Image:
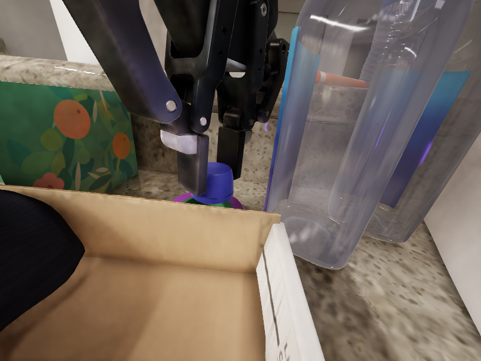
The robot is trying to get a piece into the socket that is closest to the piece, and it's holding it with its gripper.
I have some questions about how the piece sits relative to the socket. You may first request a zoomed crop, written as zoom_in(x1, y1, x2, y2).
zoom_in(180, 150, 280, 250)
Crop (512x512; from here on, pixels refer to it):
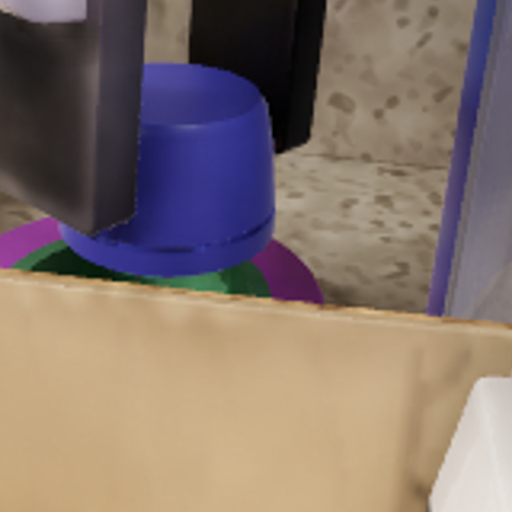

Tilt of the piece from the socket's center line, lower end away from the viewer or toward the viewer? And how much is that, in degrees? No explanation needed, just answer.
0 degrees

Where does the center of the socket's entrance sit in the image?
(135, 292)

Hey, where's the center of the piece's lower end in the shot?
(169, 226)

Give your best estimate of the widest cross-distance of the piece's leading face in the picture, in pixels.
214 px

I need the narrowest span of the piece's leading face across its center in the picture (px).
103 px

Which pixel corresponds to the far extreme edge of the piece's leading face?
(168, 179)

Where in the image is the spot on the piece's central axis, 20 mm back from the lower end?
(171, 101)

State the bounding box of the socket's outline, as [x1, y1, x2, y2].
[12, 235, 252, 365]

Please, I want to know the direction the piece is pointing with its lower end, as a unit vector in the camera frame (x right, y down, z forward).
[-0.08, 0.91, 0.41]

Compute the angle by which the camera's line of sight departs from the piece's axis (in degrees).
61 degrees

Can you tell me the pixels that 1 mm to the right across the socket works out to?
6.6

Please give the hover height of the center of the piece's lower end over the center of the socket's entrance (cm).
1.18 cm

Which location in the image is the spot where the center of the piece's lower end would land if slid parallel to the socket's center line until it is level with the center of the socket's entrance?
(167, 292)

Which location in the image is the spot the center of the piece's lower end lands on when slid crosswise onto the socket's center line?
(135, 225)
